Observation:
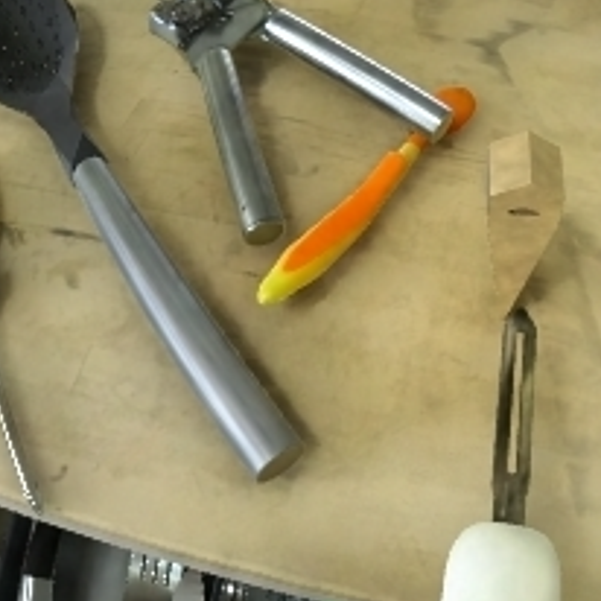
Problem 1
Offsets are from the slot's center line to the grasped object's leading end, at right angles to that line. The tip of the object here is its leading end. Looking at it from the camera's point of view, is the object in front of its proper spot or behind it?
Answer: behind

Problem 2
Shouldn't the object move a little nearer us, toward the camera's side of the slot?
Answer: Yes

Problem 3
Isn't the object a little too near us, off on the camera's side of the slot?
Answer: No

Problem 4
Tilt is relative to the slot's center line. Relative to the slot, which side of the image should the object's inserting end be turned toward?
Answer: Left

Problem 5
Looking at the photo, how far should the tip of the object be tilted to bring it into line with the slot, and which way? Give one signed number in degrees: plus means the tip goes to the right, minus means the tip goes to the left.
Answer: -6°

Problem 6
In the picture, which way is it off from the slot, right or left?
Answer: left

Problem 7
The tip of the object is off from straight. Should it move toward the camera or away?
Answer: toward

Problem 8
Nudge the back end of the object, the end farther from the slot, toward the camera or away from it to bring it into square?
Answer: Away from it
